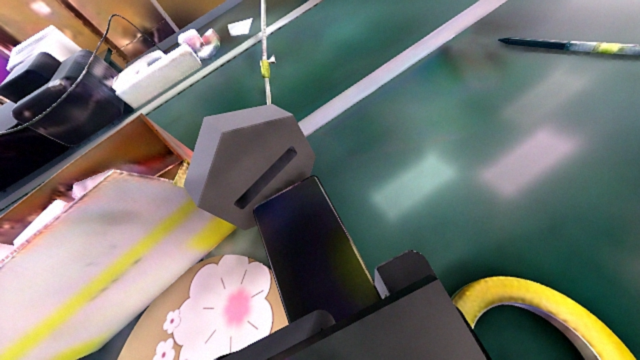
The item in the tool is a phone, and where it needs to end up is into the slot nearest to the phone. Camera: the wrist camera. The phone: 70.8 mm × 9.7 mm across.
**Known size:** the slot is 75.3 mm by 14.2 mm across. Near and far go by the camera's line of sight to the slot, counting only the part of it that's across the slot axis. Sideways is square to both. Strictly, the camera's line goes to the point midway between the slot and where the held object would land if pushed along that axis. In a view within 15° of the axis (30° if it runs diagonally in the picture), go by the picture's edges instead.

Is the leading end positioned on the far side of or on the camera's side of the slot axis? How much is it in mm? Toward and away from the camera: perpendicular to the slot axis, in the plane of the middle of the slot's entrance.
19 mm to the far side

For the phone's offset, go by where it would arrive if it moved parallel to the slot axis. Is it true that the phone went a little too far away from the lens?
Yes

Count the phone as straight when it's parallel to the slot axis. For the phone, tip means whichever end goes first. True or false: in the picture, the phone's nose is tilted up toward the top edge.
True

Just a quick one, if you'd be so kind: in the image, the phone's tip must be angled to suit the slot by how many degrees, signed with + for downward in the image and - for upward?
+21.9°
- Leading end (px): [284, 191]
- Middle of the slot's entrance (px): [267, 177]
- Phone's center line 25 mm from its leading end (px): [294, 213]
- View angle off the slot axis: 45.1 deg
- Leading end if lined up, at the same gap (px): [274, 183]
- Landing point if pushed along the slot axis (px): [278, 185]
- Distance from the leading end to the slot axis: 19 mm
